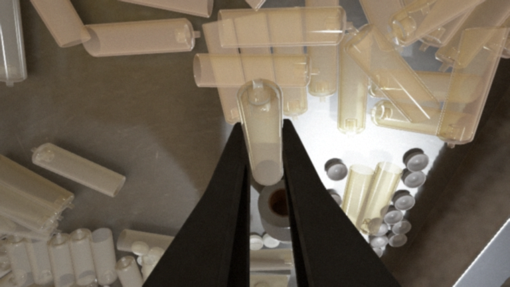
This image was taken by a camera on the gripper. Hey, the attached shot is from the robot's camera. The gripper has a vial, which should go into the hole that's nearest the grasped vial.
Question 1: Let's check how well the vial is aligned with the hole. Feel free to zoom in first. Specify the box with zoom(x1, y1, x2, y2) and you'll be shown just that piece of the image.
zoom(200, 100, 370, 270)
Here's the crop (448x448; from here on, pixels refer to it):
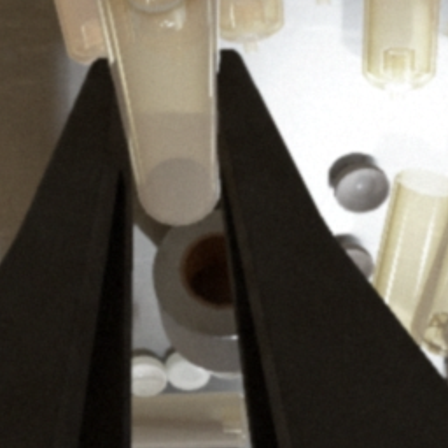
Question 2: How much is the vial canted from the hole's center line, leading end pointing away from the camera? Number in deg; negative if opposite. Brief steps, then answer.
Leading end at (178, 188)
30 mm back along its center line: (166, 83)
If it were straight, that would be at (165, 71)
The difference has a component of 11.7 px towards the camera
At about 5.33 px/mm, that's 11.7 / 5.33 = 2.2 mm
Its rear end leans asin(2.2 / 30) = 4° that way, so its leading end points away from the camera
Final answer: 4
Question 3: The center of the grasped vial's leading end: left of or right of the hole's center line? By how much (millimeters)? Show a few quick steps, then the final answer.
Leading end at (178, 188), hole at (221, 269)
Gap along the axis ≈ 25.8 mm
Pushed straight in, it lands at (186, 256)
Its miss has a component of 33.5 px left
Scale that way ≈ 4.9 px/mm
Offset = 33.5 / 4.9 = 6.8 mm
Final answer: 6.8 mm left
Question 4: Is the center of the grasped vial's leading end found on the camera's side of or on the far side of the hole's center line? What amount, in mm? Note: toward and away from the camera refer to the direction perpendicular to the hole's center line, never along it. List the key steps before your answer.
Leading end at (178, 188), hole at (221, 269)
Gap along the axis ≈ 25.8 mm
Pushed straight in, it lands at (186, 256)
Its miss has a component of 14.4 px away from the camera
Scale that way ≈ 4.52 px/mm
Offset = 14.4 / 4.52 = 3.2 mm
Final answer: 3.2 mm to the far side
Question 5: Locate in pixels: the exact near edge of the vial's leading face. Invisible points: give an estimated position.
(180, 226)
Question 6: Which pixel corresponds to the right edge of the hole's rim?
(259, 267)
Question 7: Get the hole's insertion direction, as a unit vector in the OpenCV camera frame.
[0.10, 0.63, 0.77]
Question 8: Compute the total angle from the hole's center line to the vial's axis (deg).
4
